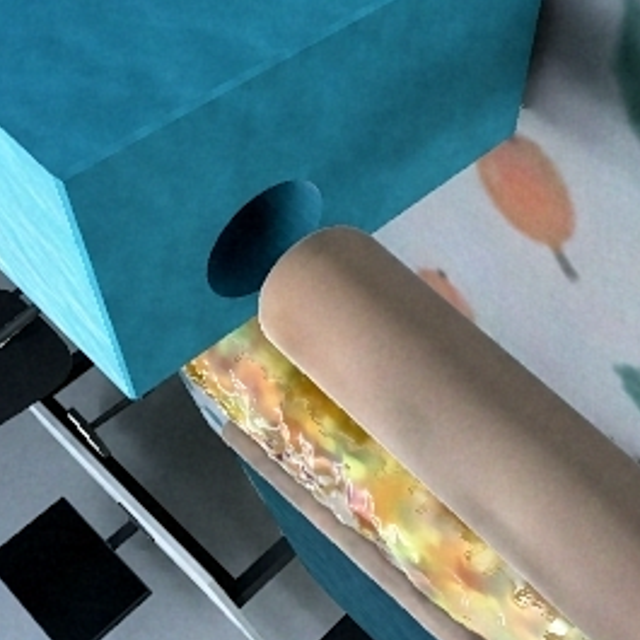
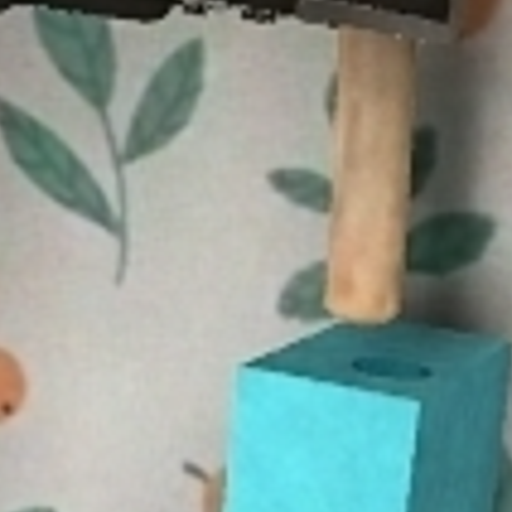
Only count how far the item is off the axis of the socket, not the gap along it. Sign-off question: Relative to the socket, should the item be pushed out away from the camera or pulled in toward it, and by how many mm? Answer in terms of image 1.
Out away from the camera, 7 mm
